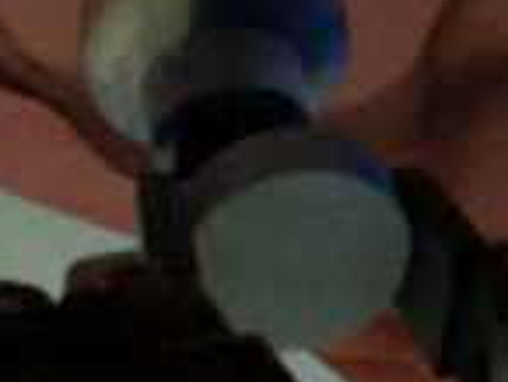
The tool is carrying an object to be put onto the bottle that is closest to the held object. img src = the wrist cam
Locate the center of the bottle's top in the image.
(232, 145)
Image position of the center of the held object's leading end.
(284, 224)
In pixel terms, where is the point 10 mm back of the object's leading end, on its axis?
(294, 260)
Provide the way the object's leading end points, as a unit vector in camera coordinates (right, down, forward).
[0.01, -0.48, 0.88]
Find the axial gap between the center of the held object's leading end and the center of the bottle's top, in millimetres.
21 mm
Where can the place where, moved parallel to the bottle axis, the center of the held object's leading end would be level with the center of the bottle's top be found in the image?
(266, 136)
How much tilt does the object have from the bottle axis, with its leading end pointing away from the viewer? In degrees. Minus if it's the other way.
15
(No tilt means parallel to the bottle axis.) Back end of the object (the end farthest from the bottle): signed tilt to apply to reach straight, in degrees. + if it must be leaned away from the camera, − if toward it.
15°
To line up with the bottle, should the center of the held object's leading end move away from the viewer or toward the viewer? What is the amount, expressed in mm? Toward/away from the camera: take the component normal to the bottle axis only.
away, 1 mm
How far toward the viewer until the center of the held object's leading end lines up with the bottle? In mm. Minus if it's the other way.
-1
